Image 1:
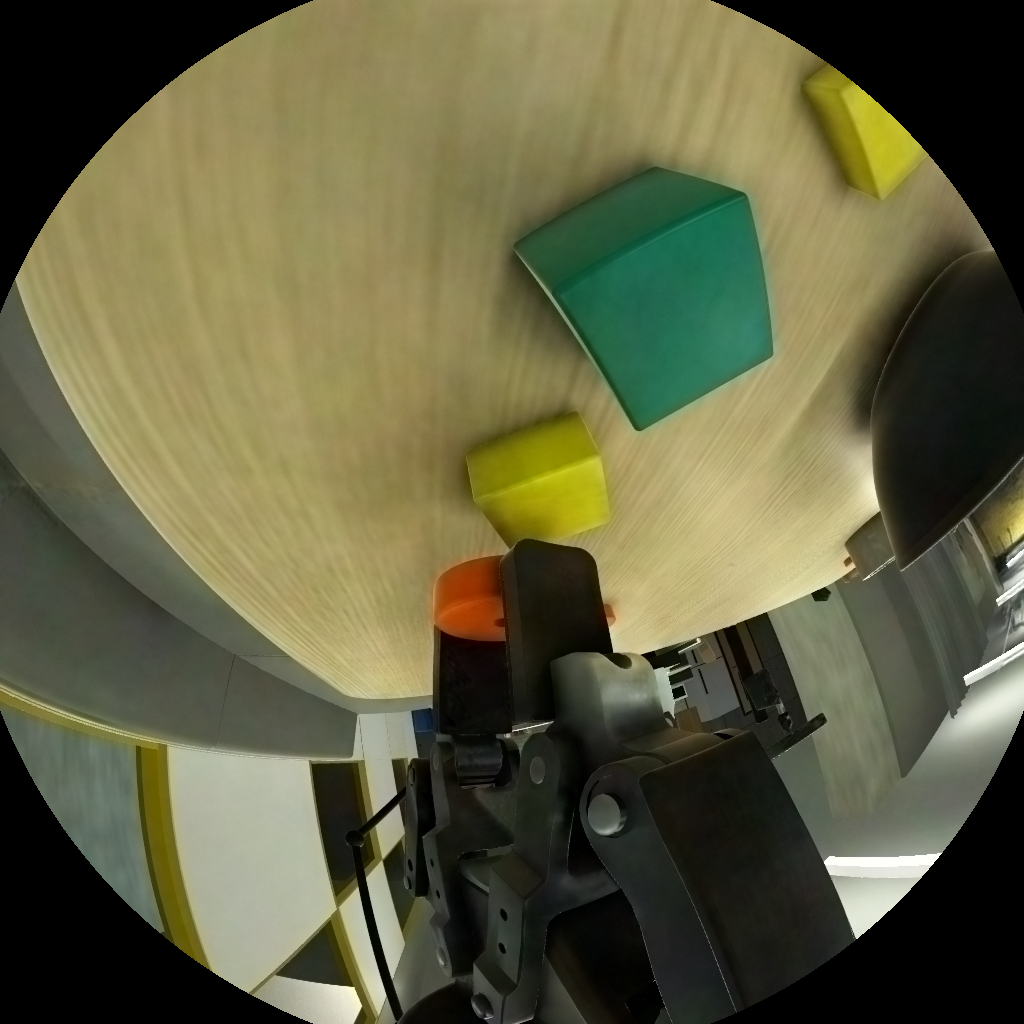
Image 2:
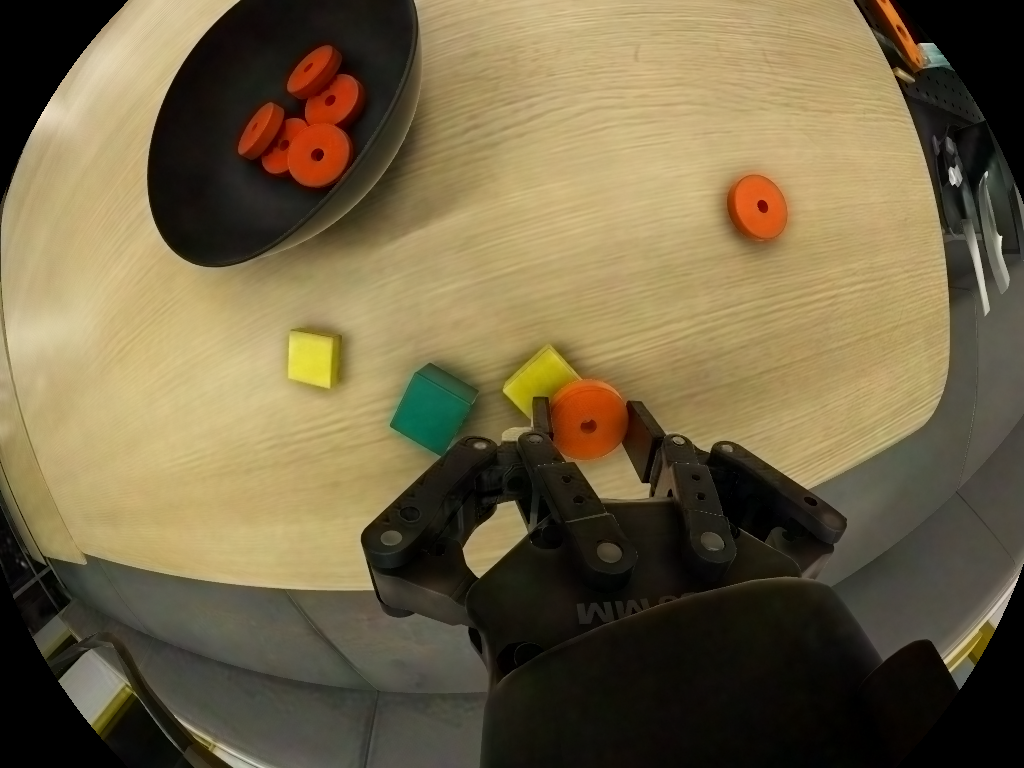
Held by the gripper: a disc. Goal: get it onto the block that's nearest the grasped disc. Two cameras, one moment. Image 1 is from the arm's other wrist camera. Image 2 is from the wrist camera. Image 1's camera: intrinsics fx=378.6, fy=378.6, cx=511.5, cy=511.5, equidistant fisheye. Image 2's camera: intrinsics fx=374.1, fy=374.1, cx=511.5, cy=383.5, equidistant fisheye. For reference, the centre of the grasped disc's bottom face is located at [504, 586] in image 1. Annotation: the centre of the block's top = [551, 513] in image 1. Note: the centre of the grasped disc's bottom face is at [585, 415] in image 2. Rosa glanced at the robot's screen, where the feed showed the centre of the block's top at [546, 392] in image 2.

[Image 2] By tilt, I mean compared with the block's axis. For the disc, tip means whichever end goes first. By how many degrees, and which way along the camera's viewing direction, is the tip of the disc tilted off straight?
8° toward the camera

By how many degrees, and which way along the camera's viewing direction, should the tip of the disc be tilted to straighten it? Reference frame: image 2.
8° away from the camera

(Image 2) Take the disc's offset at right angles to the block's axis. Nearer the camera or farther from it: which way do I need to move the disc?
Nearer the camera.

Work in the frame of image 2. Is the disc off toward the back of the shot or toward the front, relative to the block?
Toward the back

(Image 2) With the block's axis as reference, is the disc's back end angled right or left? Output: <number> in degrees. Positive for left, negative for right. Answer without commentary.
-1

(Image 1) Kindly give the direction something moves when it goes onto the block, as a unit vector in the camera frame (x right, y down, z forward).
[-0.21, -0.80, 0.56]

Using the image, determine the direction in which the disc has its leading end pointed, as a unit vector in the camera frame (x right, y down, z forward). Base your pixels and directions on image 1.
[-0.07, -0.82, 0.57]

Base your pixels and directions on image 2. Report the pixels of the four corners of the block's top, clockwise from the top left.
[501, 391], [549, 347], [591, 393], [543, 434]

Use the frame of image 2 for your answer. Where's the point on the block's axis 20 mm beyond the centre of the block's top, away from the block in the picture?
[547, 404]

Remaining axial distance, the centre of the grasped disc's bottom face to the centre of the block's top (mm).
11.6 mm

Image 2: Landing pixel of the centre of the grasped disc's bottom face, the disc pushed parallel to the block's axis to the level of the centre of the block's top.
[582, 407]

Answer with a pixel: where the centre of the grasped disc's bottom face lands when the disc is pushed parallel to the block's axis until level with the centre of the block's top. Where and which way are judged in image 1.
[495, 548]

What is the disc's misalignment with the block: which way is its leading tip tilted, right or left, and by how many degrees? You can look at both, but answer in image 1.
Right, 8 degrees

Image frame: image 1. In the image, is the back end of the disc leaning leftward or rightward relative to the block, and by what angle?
Leftward, 8°

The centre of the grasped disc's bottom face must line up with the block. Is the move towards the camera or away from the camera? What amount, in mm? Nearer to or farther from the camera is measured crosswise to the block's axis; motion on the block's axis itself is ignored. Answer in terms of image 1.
towards, 10.4 mm

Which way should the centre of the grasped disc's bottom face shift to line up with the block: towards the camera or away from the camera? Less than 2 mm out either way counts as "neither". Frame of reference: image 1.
towards
